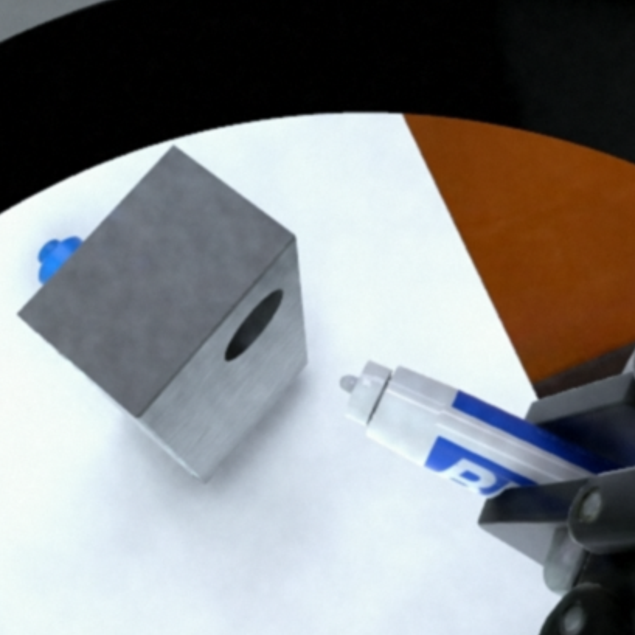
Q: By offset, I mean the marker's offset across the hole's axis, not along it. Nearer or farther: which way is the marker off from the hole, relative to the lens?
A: Farther

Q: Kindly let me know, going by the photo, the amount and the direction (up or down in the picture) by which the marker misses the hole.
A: Up, 2.3 mm

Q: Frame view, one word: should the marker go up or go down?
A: down

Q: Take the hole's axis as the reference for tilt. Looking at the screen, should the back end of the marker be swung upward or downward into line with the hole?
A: downward
